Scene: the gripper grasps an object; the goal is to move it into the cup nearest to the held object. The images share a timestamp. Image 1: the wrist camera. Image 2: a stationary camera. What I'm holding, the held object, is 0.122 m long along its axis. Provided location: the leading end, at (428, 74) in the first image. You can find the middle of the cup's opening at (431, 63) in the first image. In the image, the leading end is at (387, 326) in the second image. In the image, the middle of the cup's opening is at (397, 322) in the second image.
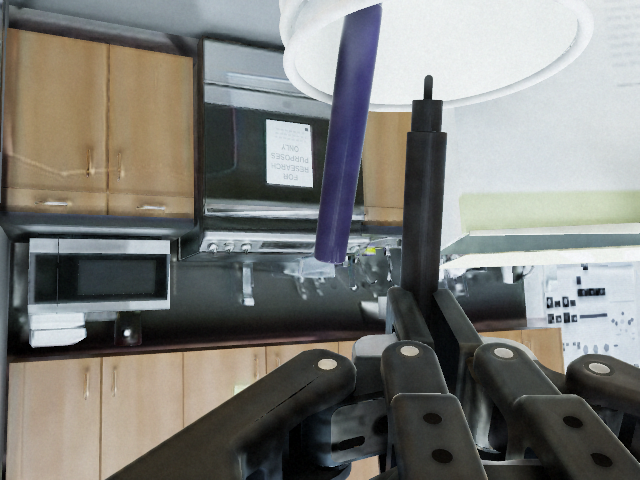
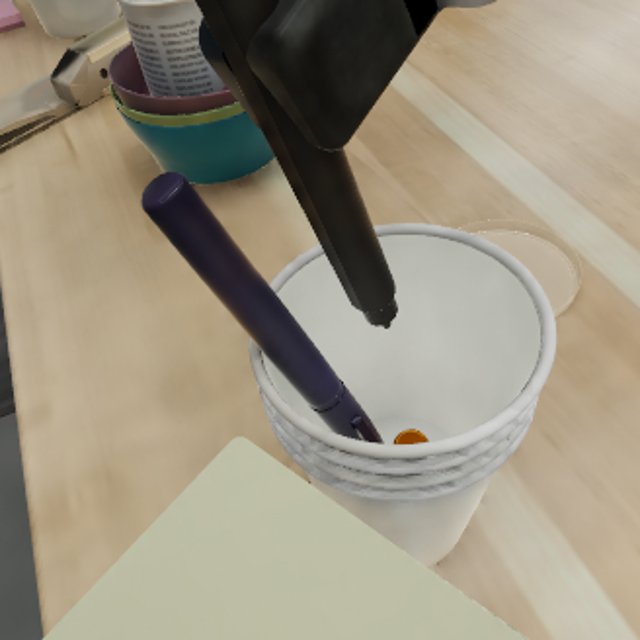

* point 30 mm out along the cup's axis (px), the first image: (438, 173)
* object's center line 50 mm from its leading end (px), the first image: (419, 253)
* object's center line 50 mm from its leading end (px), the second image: (323, 182)
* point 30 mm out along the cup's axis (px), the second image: (396, 226)
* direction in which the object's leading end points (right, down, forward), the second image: [0.34, 0.41, 0.85]
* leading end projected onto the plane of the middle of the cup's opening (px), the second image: (387, 330)
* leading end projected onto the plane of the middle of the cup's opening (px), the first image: (428, 69)

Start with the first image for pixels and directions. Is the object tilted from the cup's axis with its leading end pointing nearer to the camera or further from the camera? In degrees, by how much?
nearer, 14°

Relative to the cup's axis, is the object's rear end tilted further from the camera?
yes

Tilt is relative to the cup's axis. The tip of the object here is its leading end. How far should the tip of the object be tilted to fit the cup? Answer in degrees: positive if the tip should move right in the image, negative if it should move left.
-7°

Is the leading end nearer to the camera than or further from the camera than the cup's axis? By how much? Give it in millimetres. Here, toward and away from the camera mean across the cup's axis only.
further, 3.6 mm

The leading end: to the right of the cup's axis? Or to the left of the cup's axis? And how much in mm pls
left, 0.9 mm

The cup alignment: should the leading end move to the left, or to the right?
right
